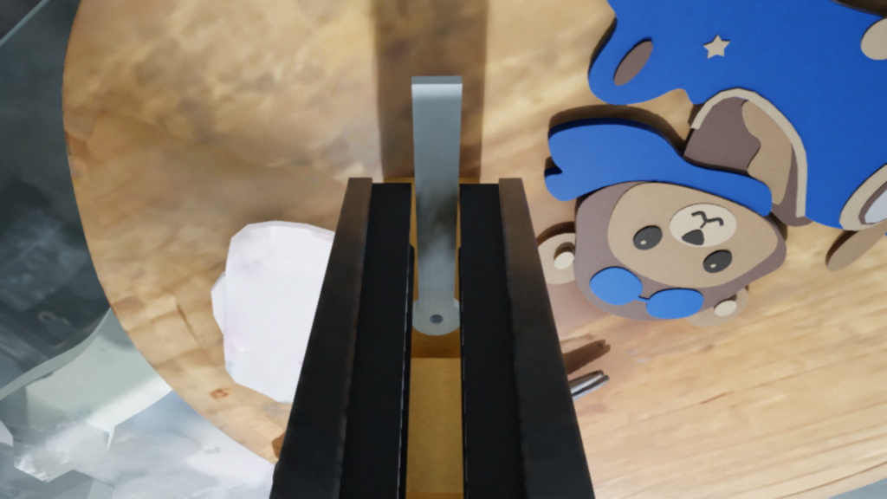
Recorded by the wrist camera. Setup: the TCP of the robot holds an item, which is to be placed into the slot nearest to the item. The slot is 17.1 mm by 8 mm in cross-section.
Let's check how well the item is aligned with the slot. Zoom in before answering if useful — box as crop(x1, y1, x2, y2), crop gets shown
crop(320, 150, 540, 370)
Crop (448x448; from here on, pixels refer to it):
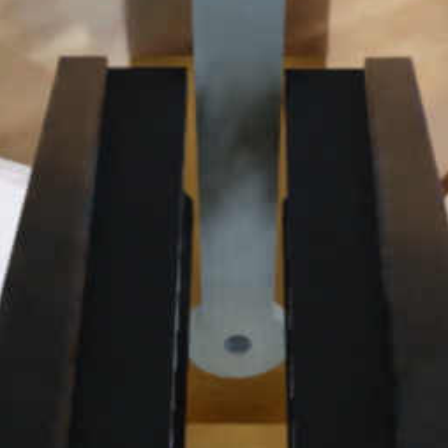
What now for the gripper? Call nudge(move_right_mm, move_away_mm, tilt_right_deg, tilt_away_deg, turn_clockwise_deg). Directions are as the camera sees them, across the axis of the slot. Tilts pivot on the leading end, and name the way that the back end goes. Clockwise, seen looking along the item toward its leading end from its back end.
nudge(-0.3, 2.0, 0, 1, 2)
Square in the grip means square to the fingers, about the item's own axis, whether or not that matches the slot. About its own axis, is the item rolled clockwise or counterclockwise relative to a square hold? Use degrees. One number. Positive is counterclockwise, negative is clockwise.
2.0
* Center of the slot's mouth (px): [234, 397]
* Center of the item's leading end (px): [237, 369]
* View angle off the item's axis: 39.2°
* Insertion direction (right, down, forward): [-0.01, 0.73, 0.68]
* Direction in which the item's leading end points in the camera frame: [-0.01, 0.71, 0.70]
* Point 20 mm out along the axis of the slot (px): [235, 278]
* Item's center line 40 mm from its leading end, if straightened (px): [238, 92]
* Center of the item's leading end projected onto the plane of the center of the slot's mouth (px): [237, 410]
